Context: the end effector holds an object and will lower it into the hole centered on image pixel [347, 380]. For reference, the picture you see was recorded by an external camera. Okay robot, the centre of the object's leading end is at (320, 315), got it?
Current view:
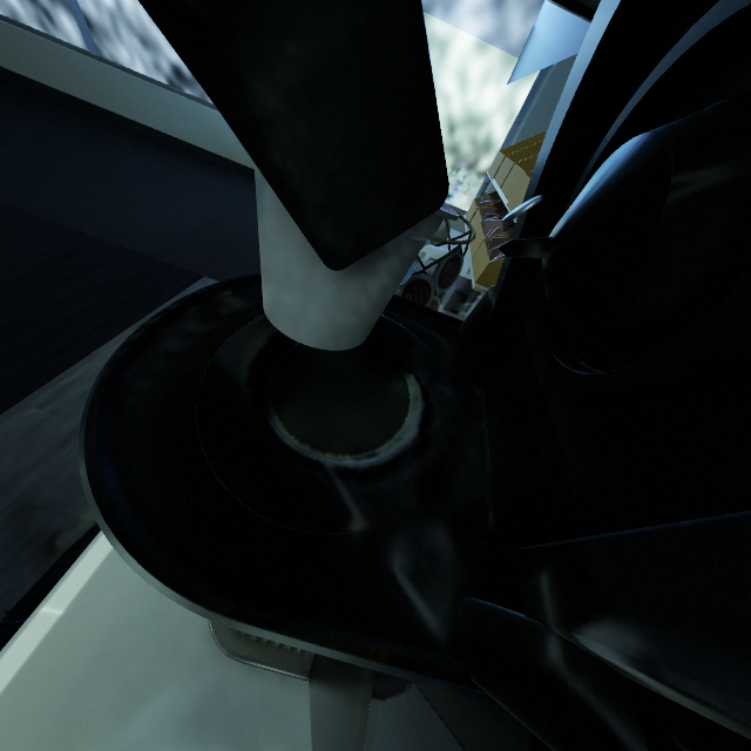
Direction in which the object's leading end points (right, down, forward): [-0.39, 0.64, 0.67]
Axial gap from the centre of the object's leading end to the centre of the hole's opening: 7.2 mm
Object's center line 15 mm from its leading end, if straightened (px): (323, 277)
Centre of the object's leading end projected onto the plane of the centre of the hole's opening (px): (319, 330)
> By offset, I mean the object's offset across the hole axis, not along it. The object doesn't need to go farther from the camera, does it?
No, it doesn't.
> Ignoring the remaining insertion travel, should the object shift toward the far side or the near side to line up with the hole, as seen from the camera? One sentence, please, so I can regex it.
It should shift toward the near side.
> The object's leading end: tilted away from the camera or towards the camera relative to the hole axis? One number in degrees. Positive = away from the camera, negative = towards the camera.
-7
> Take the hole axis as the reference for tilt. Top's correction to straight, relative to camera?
7° toward the camera.
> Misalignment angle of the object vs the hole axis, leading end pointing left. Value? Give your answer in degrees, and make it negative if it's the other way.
8
